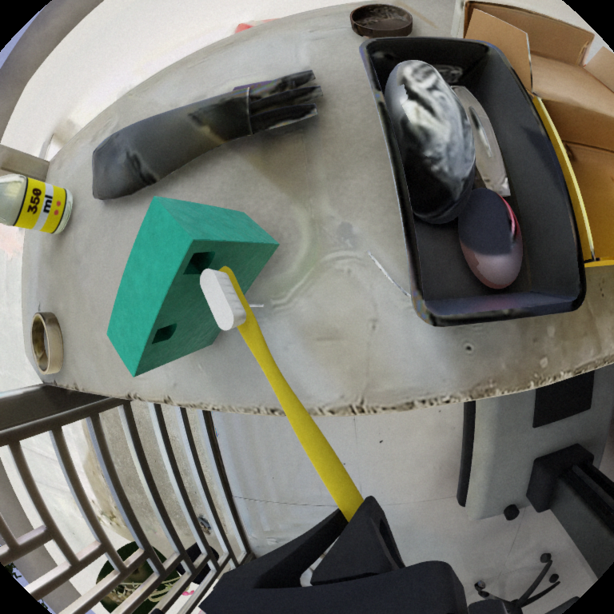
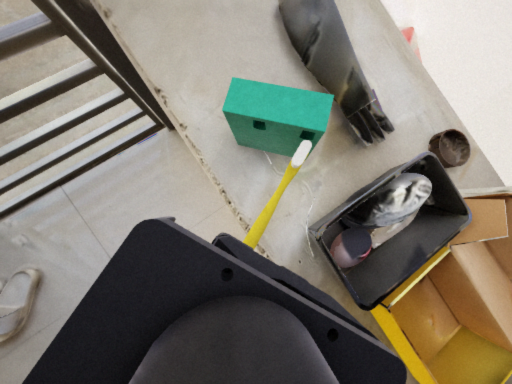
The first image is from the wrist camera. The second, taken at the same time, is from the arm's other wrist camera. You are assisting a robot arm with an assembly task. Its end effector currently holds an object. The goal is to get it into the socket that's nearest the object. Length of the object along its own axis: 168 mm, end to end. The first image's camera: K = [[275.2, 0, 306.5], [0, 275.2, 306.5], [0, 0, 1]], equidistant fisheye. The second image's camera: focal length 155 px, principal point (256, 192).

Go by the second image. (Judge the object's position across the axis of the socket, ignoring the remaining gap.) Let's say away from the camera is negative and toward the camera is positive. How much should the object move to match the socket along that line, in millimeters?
+2 mm

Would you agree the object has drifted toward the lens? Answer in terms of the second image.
No

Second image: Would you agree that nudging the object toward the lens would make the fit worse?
No

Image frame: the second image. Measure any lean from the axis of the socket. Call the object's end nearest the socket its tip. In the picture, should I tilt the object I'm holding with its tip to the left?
Yes

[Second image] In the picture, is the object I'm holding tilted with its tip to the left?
No

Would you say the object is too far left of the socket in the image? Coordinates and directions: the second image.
No

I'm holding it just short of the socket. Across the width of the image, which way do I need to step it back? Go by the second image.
To the left.

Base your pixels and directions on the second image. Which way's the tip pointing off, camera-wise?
Away from the camera.

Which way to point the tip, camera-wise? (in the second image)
Toward the camera.

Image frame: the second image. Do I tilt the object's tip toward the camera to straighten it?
Yes.
